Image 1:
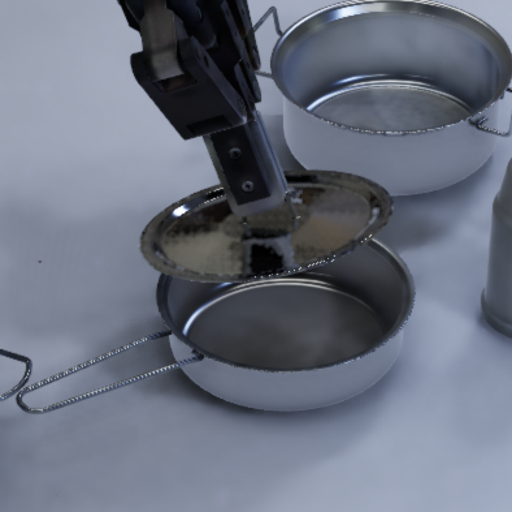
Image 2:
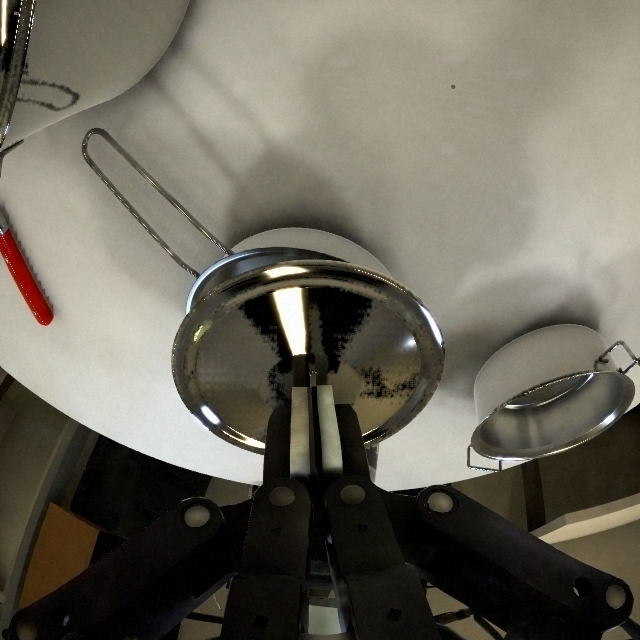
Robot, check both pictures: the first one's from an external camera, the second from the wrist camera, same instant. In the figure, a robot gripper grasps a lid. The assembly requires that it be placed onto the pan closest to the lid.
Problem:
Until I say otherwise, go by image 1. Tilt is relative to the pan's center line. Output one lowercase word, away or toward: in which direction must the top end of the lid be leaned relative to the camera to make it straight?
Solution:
toward

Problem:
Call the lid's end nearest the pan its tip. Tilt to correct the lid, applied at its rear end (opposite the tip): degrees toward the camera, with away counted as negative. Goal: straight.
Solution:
12.5°

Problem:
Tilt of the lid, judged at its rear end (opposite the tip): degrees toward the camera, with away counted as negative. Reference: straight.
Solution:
-12.5°

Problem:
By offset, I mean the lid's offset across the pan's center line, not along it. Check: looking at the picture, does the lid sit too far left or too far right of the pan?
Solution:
Too far left

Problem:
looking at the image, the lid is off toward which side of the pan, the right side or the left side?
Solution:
the left side

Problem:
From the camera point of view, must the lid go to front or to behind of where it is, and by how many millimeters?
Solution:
To front, 13.2 mm

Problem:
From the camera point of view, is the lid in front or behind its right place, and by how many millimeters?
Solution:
Behind, 13.2 mm

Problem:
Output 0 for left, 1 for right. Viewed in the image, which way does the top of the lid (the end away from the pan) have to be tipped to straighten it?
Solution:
1

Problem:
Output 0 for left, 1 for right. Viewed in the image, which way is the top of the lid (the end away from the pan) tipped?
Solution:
0

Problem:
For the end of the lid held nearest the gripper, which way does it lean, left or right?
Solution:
left
